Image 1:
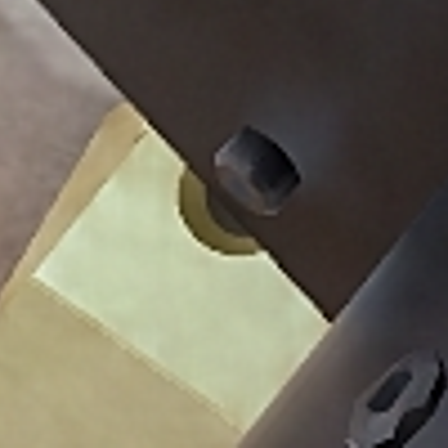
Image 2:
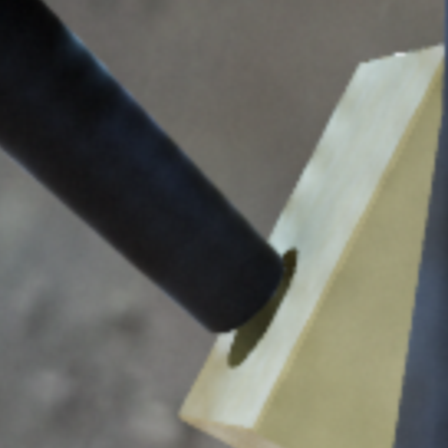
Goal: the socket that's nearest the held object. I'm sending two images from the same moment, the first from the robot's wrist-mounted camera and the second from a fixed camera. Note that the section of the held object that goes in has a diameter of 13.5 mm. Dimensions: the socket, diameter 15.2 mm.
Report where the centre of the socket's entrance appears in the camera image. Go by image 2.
[262, 308]
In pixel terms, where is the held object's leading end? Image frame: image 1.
[246, 188]
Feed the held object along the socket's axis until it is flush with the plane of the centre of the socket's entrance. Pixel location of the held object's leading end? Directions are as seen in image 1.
[240, 196]
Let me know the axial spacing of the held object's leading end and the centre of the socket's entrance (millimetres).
1.9 mm
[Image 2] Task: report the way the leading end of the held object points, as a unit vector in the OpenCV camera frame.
[0.66, 0.61, 0.44]
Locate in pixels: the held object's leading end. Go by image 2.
[248, 297]
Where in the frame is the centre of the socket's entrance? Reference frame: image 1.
[236, 197]
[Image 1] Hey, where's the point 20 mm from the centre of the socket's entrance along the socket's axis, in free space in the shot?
[305, 106]
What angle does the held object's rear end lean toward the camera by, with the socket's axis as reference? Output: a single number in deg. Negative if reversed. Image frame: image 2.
11.4
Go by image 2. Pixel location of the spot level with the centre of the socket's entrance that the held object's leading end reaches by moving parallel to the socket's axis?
[263, 305]
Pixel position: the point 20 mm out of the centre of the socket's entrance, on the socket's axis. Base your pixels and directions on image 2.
[106, 222]
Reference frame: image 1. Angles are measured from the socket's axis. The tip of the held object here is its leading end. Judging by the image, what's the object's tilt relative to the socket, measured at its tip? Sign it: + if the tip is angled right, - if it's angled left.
-13.3°
